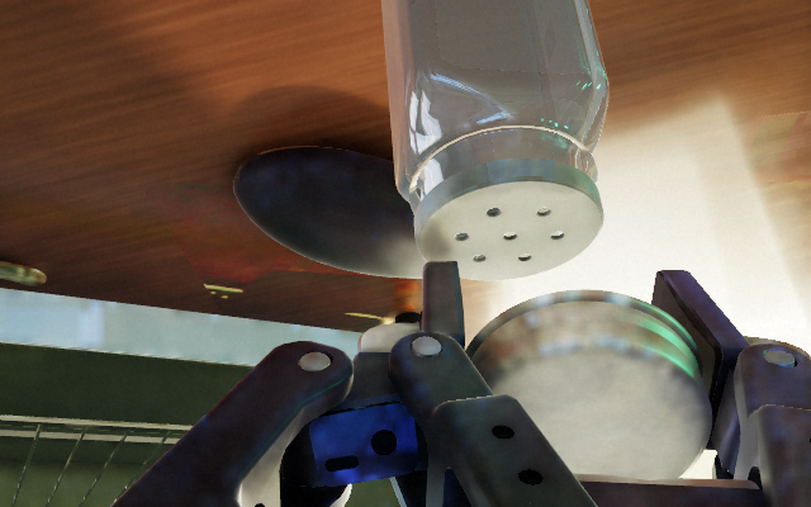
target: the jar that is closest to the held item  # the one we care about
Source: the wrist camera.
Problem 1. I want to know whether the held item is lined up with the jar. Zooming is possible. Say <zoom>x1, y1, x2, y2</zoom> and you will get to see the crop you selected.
<zoom>330, 27, 810, 507</zoom>
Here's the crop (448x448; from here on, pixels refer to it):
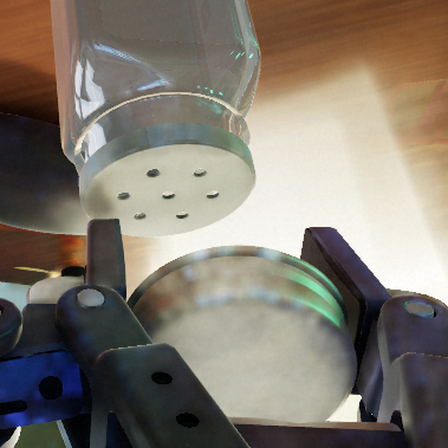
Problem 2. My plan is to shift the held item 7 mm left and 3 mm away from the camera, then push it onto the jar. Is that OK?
Not yet. Swing the held item's back end 25 degrees away from the camera, pivoting on its leading end. Then make that move, and push it straight on.
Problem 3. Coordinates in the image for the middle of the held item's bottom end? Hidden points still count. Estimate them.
x=232, y=334
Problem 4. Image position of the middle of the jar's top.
x=167, y=196
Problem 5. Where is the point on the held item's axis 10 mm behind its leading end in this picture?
x=240, y=373
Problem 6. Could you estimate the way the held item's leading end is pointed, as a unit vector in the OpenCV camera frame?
[0.02, -0.60, 0.80]
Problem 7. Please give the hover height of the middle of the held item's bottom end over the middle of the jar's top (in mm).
36 mm
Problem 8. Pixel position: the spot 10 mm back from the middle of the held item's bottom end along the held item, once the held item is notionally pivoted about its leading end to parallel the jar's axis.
x=243, y=383
